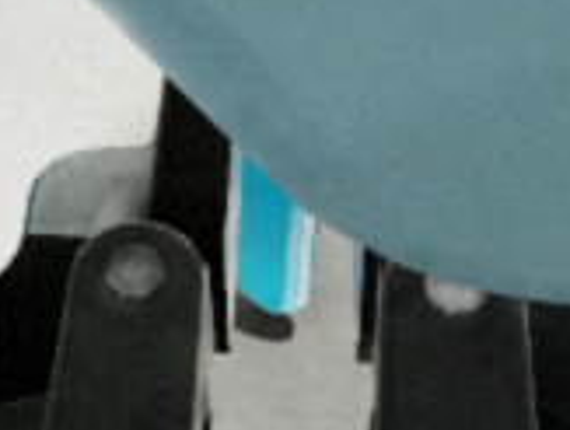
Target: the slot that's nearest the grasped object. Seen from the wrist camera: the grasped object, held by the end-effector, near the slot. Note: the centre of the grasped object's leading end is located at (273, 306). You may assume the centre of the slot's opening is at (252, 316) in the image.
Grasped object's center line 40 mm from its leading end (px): (279, 200)
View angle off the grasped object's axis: 20°
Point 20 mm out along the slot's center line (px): (279, 274)
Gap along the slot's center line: 14.8 mm
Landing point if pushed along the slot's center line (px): (253, 335)
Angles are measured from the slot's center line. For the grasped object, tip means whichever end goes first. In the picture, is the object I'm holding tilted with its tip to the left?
No
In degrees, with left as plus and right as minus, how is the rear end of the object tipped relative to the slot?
+11°
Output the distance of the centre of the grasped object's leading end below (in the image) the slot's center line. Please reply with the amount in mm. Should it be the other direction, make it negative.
+3.2
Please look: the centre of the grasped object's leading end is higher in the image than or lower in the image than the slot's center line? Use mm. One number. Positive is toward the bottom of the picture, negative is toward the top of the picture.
+3.2
